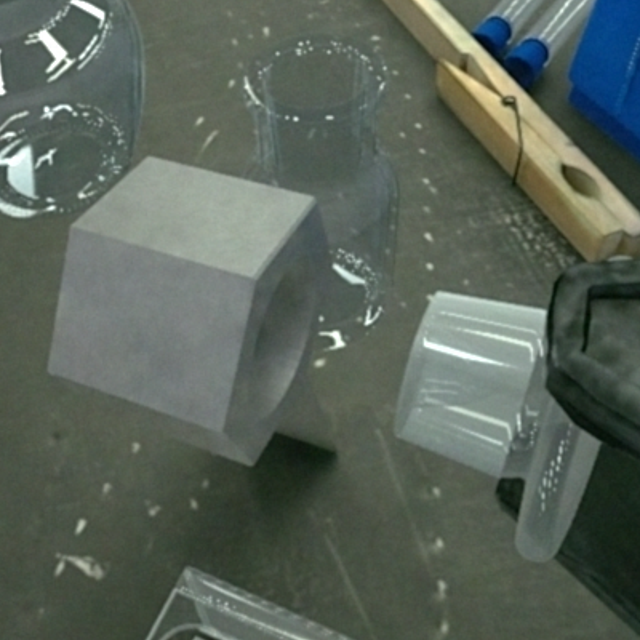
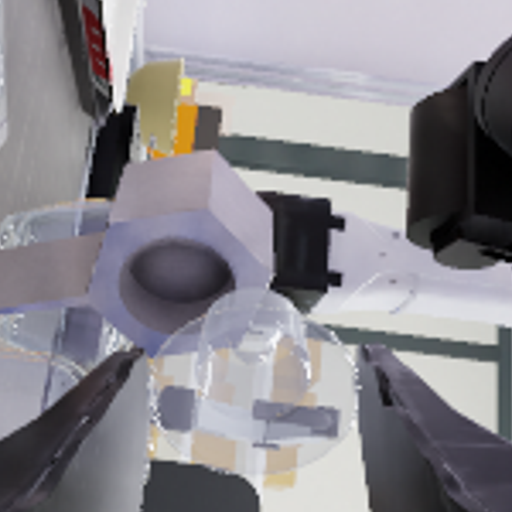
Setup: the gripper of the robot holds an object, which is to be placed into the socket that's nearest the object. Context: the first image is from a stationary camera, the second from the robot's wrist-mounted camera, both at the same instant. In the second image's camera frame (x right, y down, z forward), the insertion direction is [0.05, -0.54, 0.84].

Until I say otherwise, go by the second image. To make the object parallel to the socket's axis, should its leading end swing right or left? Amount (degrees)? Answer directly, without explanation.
Right, 0.6 deg
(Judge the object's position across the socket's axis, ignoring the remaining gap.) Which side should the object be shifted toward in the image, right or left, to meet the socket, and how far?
Left, 17 mm
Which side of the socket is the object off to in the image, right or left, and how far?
Right, 17 mm
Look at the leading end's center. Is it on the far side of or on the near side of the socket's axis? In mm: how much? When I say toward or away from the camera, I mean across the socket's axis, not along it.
Near side, 8 mm
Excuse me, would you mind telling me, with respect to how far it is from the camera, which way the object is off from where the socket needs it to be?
Too near the camera
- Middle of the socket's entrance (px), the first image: [284, 338]
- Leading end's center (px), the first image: [418, 364]
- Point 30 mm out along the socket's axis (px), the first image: [466, 394]
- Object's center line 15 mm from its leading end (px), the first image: [533, 397]
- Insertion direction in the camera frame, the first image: [-0.90, -0.30, 0.31]
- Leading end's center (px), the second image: [252, 328]
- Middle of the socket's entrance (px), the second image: [176, 288]
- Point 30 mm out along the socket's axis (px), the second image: [165, 370]
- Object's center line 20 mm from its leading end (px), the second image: [253, 394]
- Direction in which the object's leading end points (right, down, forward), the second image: [0.04, -0.55, 0.83]
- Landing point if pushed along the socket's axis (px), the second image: [252, 264]
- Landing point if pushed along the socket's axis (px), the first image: [252, 314]
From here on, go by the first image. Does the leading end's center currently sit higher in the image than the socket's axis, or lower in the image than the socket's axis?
Higher
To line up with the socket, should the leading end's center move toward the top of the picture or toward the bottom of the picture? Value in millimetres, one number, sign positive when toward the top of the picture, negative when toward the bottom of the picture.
-2
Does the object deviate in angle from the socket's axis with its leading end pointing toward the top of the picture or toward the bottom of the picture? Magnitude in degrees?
Down, 0.7 deg
